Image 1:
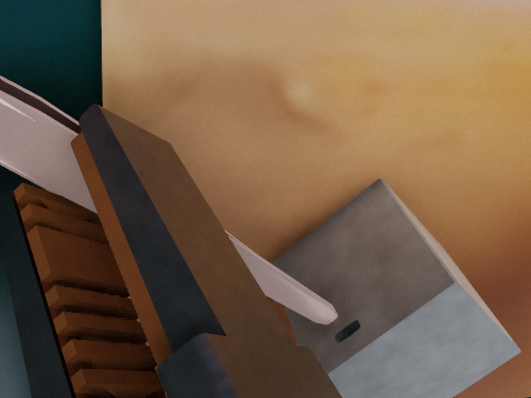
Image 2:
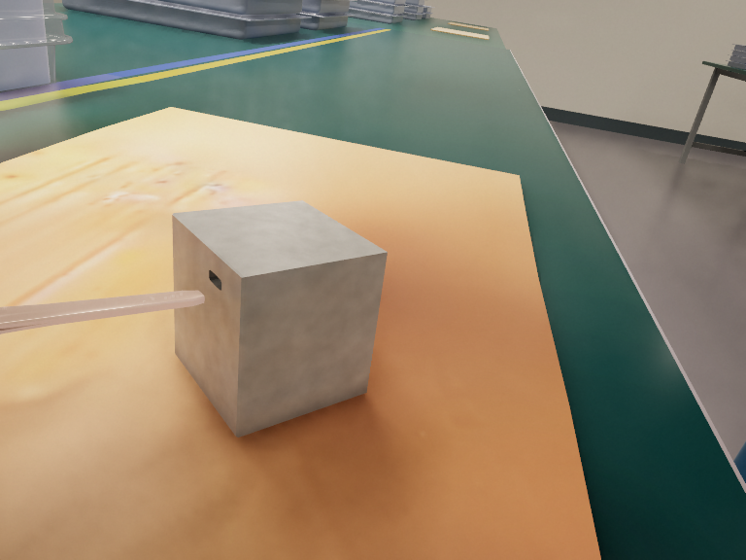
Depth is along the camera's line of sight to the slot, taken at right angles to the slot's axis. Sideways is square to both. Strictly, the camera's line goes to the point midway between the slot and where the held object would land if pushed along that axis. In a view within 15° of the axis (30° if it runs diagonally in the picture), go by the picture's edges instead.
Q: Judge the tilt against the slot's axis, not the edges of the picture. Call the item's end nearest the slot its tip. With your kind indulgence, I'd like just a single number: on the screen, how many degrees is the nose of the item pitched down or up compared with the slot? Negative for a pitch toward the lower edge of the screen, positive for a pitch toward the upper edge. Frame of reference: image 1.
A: +4°
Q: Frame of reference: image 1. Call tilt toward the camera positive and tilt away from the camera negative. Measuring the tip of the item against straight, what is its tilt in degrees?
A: -4°
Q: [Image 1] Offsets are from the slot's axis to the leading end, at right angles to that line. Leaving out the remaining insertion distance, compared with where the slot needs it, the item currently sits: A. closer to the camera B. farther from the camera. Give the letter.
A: B
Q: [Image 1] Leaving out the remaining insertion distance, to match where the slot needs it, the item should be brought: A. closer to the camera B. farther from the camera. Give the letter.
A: A
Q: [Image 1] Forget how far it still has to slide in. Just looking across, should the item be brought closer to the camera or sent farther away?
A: closer
